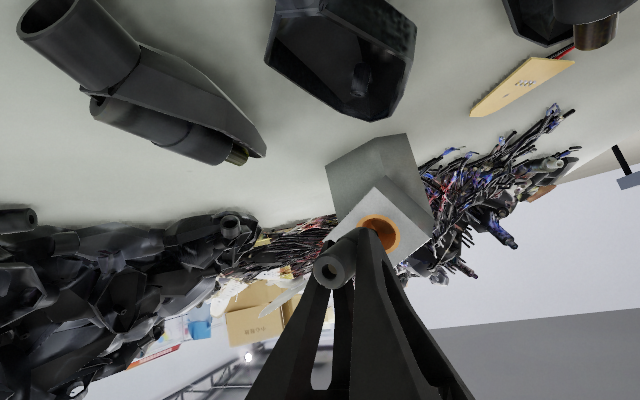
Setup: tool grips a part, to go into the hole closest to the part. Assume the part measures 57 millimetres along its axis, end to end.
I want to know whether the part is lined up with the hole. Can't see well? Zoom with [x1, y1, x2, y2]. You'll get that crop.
[290, 200, 440, 350]
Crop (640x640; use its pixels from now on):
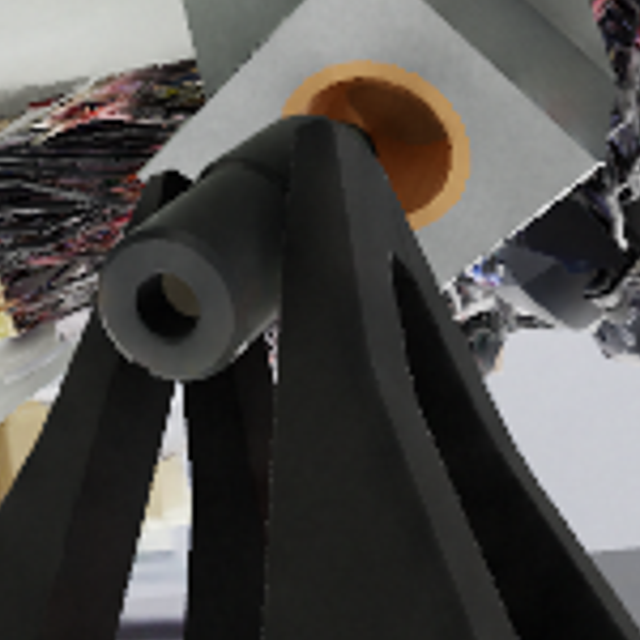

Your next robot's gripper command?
Tilt the part's back end 2° right and 9° down in the image, pivoting on its leading end. Move the part 2 mm right. Then guide it straight in.
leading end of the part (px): [344, 154]
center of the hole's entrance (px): [370, 149]
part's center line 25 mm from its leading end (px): [282, 207]
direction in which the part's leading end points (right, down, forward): [0.45, -0.12, 0.89]
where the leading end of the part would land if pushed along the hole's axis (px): [354, 138]
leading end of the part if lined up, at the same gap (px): [360, 165]
